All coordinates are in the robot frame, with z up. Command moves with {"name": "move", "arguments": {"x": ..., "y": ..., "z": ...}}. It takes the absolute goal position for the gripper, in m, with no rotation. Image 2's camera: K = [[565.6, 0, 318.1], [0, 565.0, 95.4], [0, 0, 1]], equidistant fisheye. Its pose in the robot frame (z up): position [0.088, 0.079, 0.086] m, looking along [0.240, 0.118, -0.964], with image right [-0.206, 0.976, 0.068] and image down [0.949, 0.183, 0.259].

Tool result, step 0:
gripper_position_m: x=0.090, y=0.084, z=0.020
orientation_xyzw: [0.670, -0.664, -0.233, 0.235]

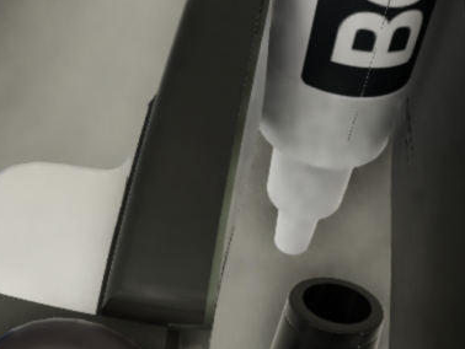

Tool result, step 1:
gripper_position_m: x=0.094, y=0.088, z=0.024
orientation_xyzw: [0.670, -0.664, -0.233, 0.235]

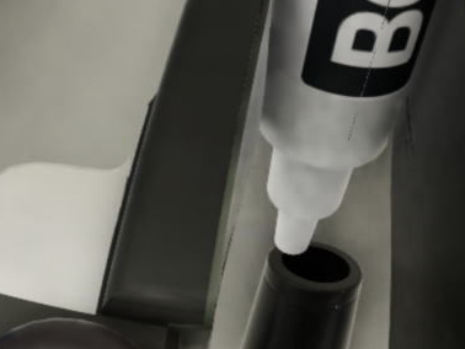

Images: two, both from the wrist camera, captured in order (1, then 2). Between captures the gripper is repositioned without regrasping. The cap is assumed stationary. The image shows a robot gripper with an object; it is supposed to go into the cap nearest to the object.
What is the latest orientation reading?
[0.670, -0.664, -0.233, 0.235]

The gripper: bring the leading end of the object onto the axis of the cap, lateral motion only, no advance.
{"name": "move", "arguments": {"x": 0.094, "y": 0.093, "z": 0.023}}

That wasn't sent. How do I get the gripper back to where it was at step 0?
{"name": "move", "arguments": {"x": 0.090, "y": 0.084, "z": 0.020}}
